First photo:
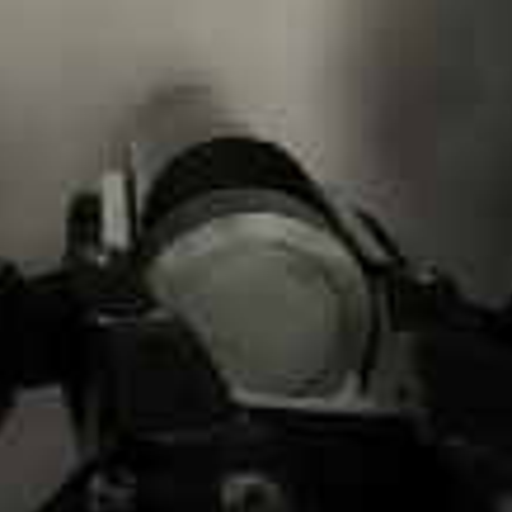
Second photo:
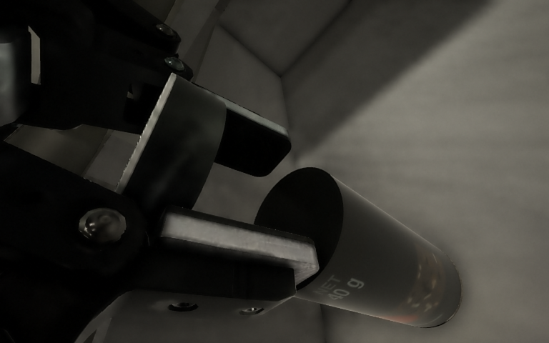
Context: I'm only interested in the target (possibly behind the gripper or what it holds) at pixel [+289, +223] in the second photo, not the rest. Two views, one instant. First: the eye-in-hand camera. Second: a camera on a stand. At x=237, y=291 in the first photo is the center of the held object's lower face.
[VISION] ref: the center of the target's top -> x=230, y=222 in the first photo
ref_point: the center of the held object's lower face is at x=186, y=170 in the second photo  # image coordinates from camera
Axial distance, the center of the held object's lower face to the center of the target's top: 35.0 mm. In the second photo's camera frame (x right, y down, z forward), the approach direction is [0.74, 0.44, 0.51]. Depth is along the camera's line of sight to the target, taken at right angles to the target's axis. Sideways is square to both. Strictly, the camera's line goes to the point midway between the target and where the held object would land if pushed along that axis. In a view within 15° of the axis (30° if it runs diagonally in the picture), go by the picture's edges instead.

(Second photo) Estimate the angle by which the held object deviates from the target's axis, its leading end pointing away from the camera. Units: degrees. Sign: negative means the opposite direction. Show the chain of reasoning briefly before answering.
If it were straight, the held object would be seen about 77° from end-on
It's seen about 79° from end-on
Its back end leans 79 - 77 = 2° further from the camera, so its leading end points nearer to the camera
So: -2
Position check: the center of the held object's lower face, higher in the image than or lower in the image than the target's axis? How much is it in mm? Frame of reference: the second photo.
higher, 1.2 mm
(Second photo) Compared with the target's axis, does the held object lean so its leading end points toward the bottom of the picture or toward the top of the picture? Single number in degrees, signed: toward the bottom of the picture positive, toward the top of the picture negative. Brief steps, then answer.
Leading end at x=186, y=170
10 mm back along its center line: x=147, y=154
If it were straight, that would be at x=148, y=152
The difference has a component of 2.8 px toward the bottom of the picture
At about 4.21 px/mm, that's 2.8 / 4.21 = 0.7 mm
Its back end leans asin(0.7 / 10) = 4° that way, so its leading end points toward the top of the picture
So: -4
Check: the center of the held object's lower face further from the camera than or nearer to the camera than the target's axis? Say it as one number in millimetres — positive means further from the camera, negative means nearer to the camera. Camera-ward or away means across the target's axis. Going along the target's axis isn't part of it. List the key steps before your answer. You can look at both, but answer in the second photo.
The second photo: leading end at x=186, y=170, target at x=289, y=223
The first photo: leading end at x=237, y=291, target at x=230, y=222
Let g be the gap along the axis, d the offset away from the second photo's camera, and s the offset downward in the second photo
s ≈ -1.2 mm
In the second photo it looks 29.8 mm out along the axis: 0.77 g + 0.63 d + 0.01 s = 29.8
In the first photo it looks -4.4 mm across the axis (right is positive): -0.96 d + 0.26 s = -4.4
Solving: g = 35.2 mm, d = 4.3 mm
So: 4.3
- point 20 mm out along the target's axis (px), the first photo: x=245, y=253
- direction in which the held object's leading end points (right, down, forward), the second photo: [0.79, 0.38, 0.48]
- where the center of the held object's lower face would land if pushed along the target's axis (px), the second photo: x=283, y=216
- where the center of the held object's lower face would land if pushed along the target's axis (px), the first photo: x=212, y=230
